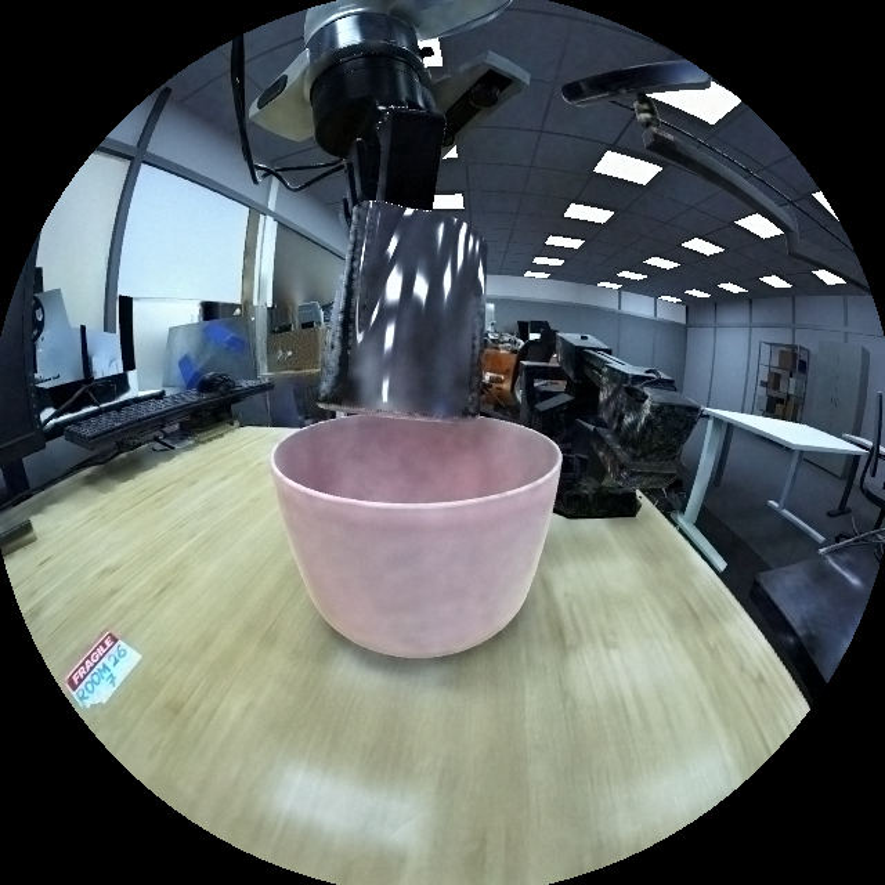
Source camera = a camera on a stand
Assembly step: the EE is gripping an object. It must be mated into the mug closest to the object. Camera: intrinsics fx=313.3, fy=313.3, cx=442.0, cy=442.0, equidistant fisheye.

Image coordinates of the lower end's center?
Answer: (397, 413)
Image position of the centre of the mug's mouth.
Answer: (416, 439)
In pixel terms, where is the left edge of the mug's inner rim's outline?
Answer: (283, 441)
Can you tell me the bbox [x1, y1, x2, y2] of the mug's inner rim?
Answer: [273, 412, 557, 506]
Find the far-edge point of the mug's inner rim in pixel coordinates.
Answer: (412, 411)
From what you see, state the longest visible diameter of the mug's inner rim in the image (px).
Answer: 284
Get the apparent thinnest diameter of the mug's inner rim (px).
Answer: 94
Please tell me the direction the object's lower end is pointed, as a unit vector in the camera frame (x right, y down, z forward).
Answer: [-0.11, 0.98, 0.13]
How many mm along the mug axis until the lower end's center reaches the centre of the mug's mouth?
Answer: 9.7 mm
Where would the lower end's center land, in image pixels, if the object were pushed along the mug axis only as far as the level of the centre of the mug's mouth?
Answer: (397, 433)
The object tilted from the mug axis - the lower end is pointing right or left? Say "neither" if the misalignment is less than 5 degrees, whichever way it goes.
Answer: left
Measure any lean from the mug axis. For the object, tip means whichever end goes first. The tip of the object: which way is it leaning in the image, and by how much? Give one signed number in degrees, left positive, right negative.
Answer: 6.3°
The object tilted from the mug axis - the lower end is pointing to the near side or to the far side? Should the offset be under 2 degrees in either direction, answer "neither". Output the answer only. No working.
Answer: near side
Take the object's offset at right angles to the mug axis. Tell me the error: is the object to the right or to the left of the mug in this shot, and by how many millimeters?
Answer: To the left, 8.3 millimeters
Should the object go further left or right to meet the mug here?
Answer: right
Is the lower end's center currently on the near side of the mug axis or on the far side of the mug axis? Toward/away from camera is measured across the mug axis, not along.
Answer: far side
